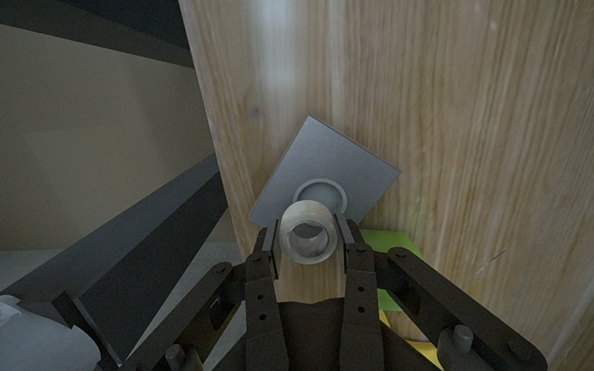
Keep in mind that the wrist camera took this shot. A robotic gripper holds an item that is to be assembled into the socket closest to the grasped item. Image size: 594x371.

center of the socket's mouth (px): [319, 203]
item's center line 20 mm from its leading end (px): [307, 237]
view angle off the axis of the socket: 28°
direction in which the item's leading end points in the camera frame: [0.02, -0.31, 0.95]
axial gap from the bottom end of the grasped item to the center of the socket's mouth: 28.0 mm
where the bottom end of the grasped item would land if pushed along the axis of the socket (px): [306, 206]
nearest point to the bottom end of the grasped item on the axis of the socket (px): [322, 220]
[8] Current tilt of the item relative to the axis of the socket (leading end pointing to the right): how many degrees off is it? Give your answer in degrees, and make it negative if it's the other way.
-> -1
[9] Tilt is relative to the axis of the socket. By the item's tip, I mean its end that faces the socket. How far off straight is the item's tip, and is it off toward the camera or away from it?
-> 4°, away from the camera
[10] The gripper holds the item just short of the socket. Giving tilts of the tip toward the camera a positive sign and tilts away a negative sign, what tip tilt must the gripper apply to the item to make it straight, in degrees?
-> +4°
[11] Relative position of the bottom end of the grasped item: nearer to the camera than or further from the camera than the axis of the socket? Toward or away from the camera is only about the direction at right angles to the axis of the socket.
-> further
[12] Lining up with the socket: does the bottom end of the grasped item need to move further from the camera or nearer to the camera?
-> nearer
